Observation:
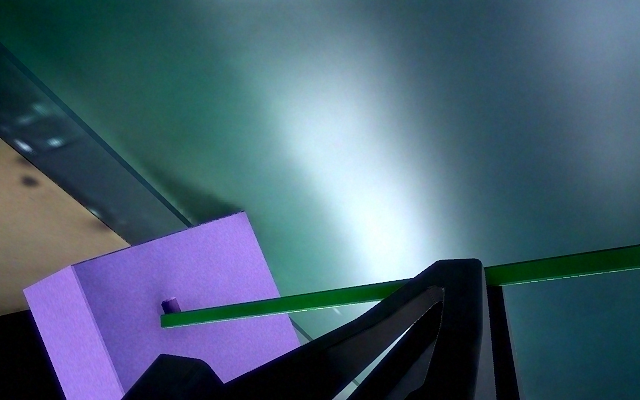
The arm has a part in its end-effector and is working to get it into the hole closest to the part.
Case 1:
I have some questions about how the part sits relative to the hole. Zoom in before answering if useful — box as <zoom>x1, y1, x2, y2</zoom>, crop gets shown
<zoom>110, 270, 220, 380</zoom>
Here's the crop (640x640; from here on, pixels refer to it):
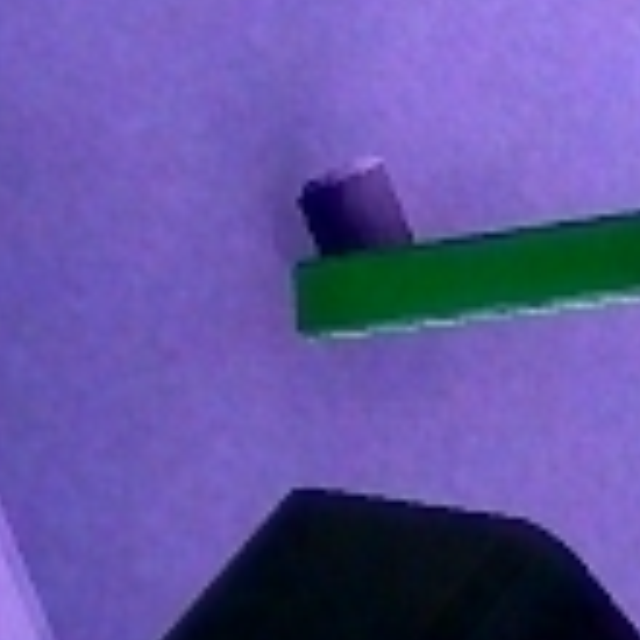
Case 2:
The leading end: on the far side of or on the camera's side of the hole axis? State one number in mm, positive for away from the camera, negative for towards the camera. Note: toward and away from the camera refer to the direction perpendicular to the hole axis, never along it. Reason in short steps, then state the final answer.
Leading end at [317, 298], hole at [361, 232]
Gap along the axis ≈ 3.0 mm
Pushed straight in, it lands at [291, 308]
Its miss has a component of 90.4 px towards the camera
Scale that way ≈ 10.63 px/mm
Offset = 90.4 / 10.63 = 8.5 mm
So: -8.5
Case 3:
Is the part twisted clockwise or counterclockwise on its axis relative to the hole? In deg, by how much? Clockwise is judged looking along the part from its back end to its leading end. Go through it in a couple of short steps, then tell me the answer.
Across its leading end, its midline runs from [316, 259] to [318, 338]
Matched to the hole, that would run from [306, 262] to [328, 335]
So it's rolled about 19° clockwise
So: 19° clockwise
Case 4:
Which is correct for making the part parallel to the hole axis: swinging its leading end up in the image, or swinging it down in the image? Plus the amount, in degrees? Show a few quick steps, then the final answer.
Leading end at [317, 298]
30 mm back along its center line: [604, 259]
If it were straight, that would be at [597, 195]
The difference has a component of 61.4 px down in the image
At about 14.67 px/mm, that's 61.4 / 14.67 = 4.2 mm
Its back end leans asin(4.2 / 30) = 8° that way, so its leading end points up in the image
So: 8° down
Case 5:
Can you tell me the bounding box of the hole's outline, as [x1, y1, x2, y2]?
[292, 150, 428, 317]
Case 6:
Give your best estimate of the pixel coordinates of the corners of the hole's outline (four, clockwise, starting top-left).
[292, 189], [378, 150], [428, 274], [345, 317]
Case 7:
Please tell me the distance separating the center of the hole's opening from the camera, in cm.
25.5 cm
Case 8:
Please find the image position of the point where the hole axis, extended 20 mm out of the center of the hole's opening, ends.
[539, 165]
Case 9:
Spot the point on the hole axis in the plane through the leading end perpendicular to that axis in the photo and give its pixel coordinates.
[387, 223]
